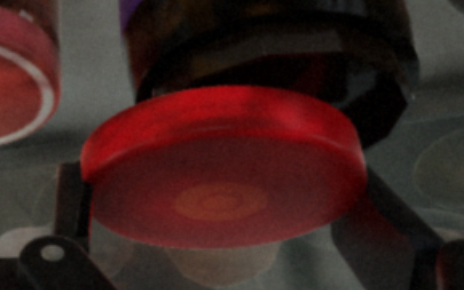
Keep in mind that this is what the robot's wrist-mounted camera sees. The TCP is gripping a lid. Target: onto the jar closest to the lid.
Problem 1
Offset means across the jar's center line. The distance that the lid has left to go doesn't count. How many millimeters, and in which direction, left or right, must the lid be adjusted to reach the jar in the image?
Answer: 15 mm, right
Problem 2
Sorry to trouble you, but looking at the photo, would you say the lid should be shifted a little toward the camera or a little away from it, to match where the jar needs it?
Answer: toward
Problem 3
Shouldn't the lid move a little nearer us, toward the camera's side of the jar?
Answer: Yes
